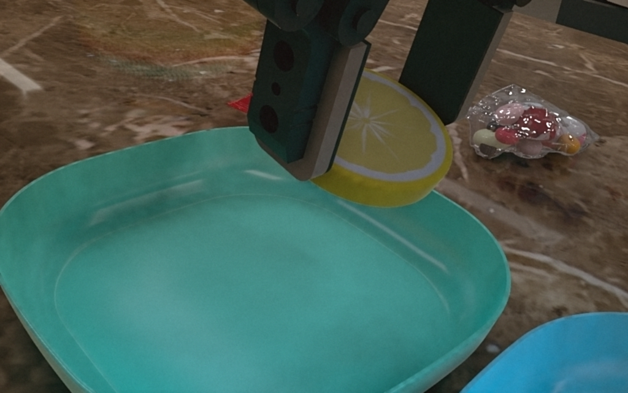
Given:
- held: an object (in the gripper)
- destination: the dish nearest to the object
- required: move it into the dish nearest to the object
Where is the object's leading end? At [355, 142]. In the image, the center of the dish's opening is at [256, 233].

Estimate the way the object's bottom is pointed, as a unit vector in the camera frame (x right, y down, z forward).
[-0.31, 0.68, 0.66]

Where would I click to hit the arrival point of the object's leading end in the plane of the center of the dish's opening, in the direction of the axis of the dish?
[343, 226]

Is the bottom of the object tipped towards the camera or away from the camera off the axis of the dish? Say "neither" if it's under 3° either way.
Away

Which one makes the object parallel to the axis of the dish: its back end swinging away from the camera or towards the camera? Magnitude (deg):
Away, 13.3°

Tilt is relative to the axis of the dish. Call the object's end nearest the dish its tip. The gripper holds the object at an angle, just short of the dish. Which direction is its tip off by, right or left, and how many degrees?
Left, 13.5 degrees

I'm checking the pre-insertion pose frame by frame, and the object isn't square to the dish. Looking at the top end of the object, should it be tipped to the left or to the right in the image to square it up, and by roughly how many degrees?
To the left, about 13.5°

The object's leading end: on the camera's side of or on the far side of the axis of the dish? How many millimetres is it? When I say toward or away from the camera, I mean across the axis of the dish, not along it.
Far side, 8.6 mm

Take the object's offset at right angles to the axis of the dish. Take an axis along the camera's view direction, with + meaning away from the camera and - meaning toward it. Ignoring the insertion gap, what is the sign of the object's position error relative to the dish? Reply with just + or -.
+

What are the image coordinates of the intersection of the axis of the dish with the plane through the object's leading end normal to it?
[261, 146]

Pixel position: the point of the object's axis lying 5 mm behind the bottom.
[362, 128]

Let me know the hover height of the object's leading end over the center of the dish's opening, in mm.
28.1 mm

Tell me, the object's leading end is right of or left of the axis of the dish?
Right

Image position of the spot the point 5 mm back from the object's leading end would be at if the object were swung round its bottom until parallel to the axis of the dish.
[357, 125]

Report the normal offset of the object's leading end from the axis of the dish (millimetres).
26.8 mm
